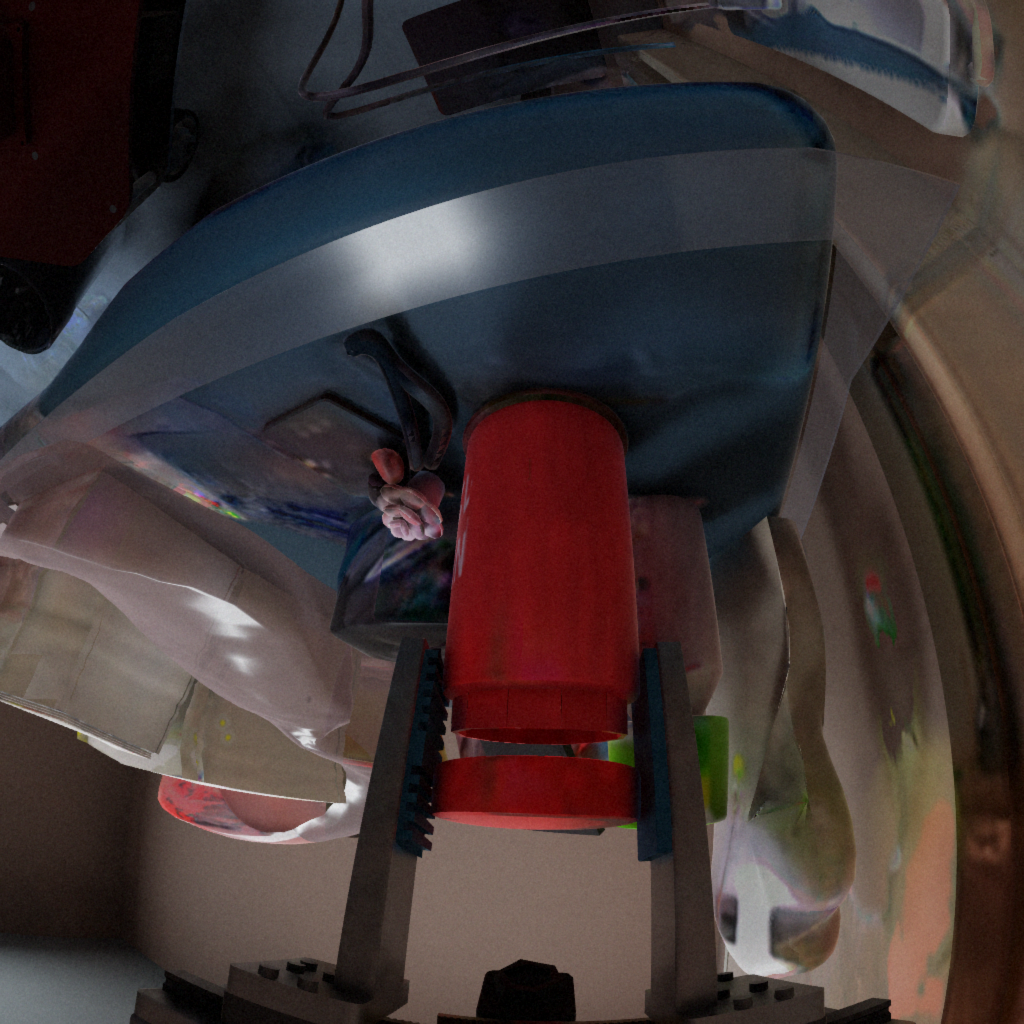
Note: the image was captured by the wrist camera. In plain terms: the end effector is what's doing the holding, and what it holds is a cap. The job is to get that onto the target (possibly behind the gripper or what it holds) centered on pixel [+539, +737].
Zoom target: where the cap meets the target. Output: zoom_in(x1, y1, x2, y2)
zoom_in(370, 610, 720, 960)
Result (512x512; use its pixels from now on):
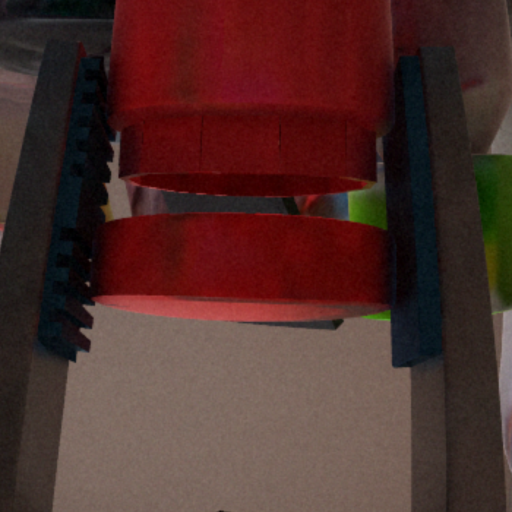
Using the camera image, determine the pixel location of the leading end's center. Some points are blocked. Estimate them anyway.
[244, 240]
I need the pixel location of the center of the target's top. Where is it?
[248, 186]
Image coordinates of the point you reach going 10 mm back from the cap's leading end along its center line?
[242, 301]
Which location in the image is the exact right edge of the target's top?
[375, 186]
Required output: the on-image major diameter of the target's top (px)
255 px
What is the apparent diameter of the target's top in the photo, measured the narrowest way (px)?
24 px
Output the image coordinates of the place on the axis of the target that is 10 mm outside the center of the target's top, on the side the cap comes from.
[246, 246]
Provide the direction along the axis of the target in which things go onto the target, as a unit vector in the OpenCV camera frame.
[0.04, -0.86, 0.52]
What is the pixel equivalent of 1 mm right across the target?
6.2
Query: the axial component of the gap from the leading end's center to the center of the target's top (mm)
9 mm
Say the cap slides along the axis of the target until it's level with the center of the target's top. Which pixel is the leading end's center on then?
[246, 186]
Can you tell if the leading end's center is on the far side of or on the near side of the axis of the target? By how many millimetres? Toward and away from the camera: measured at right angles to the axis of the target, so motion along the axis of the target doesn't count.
Unclear from this view: somewhere between 5 mm to the near side and 6 mm to the far side. A closer look or another angle would help.
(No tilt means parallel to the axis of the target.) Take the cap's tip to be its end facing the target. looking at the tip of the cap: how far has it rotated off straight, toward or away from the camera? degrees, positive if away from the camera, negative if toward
+9°
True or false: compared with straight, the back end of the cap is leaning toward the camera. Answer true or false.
true
